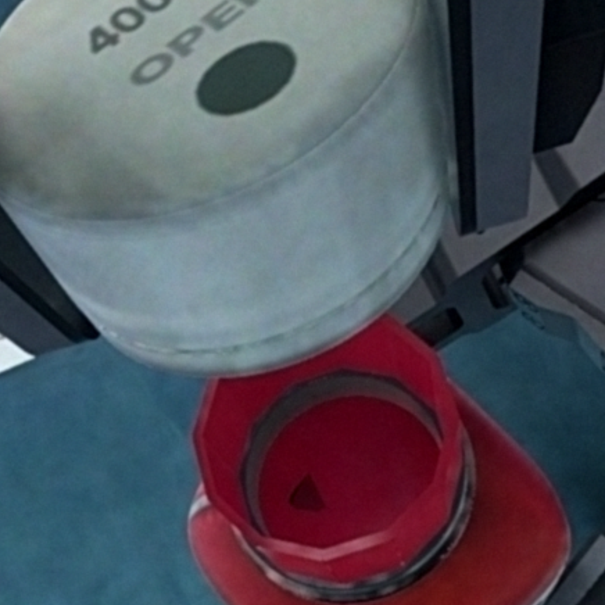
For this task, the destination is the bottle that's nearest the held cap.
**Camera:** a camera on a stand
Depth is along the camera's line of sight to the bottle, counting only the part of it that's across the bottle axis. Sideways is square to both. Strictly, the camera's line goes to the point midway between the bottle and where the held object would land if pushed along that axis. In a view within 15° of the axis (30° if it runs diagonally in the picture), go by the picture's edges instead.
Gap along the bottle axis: 19.8 mm
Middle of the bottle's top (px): x=322, y=428
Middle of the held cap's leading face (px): x=257, y=219
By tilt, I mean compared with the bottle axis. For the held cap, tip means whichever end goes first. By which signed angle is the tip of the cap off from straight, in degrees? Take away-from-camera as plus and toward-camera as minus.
-12°
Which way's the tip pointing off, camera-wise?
Toward the camera.
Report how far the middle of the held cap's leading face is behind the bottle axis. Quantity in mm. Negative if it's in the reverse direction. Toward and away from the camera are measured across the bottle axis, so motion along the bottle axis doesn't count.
14.2
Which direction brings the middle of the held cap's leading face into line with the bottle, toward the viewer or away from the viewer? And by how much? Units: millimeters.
Toward, 14.2 mm
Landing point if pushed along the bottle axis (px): x=303, y=326
